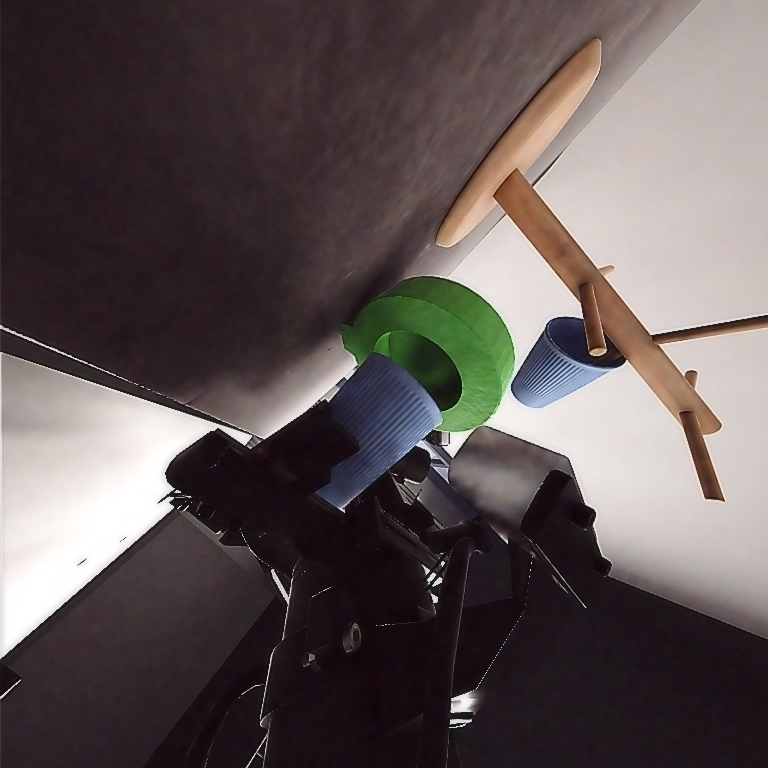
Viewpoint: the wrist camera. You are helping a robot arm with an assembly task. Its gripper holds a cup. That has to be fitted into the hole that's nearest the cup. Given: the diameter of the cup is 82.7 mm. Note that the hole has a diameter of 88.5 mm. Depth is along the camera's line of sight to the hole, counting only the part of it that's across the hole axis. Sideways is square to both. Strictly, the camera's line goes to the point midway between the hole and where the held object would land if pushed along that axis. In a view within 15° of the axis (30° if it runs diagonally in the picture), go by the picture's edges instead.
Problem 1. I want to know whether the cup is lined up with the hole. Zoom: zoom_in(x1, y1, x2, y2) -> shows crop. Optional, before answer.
zoom_in(320, 280, 500, 460)
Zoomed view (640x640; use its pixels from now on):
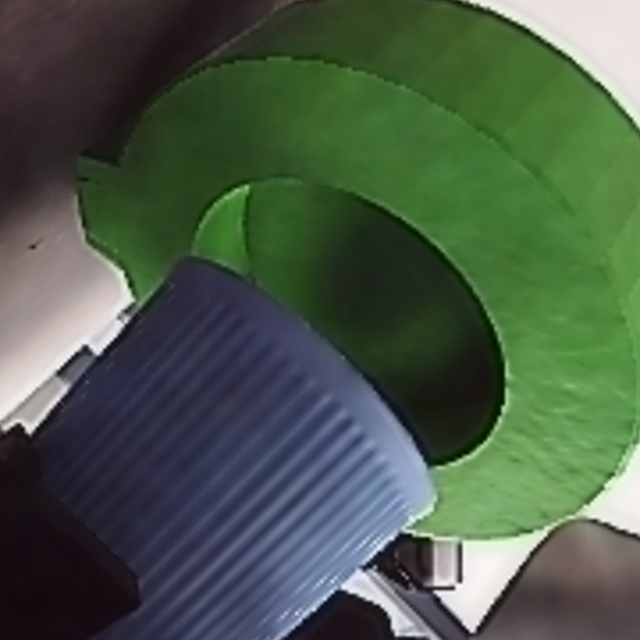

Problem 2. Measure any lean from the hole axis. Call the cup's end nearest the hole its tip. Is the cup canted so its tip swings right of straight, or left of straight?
Right

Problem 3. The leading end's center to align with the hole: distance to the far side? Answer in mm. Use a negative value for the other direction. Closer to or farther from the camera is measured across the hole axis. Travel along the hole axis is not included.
+0.8

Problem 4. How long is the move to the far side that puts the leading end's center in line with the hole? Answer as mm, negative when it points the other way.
+0.8

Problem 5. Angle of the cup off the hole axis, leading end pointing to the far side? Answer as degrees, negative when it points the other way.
-20

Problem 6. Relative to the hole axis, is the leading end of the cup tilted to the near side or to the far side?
near side
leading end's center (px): (297, 387)
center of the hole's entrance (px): (332, 338)
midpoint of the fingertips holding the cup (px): (107, 539)
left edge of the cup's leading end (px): (175, 268)
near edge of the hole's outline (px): (420, 232)
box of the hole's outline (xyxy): [190, 179, 505, 468]
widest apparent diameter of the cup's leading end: 356 px
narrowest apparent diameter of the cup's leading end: 92 px
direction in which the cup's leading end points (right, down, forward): [0.70, -0.68, 0.21]
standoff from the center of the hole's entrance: 18.8 mm
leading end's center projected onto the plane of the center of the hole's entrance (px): (337, 340)
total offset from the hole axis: 1.6 mm
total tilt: 21°
